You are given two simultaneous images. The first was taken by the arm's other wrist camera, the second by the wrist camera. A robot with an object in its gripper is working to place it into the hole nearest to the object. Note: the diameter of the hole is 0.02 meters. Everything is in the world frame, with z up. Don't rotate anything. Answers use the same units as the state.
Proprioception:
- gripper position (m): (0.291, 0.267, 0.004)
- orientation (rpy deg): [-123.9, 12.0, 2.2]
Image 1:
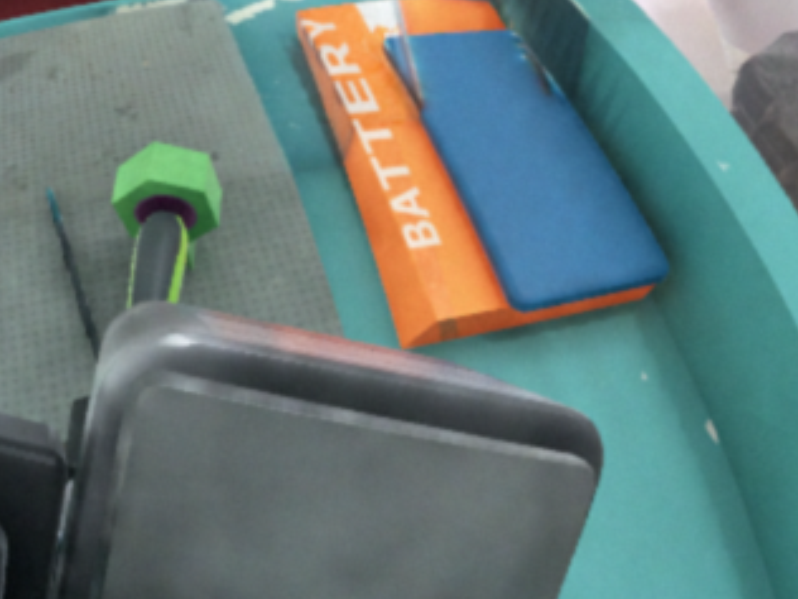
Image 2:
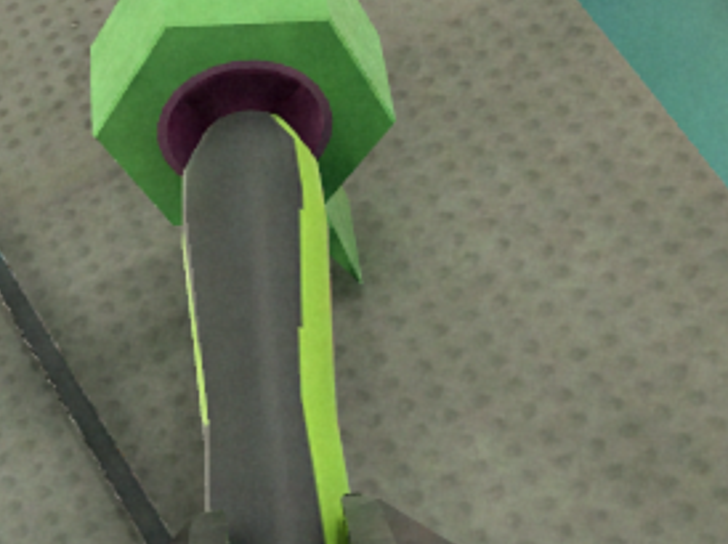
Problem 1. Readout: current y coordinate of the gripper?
0.267 m
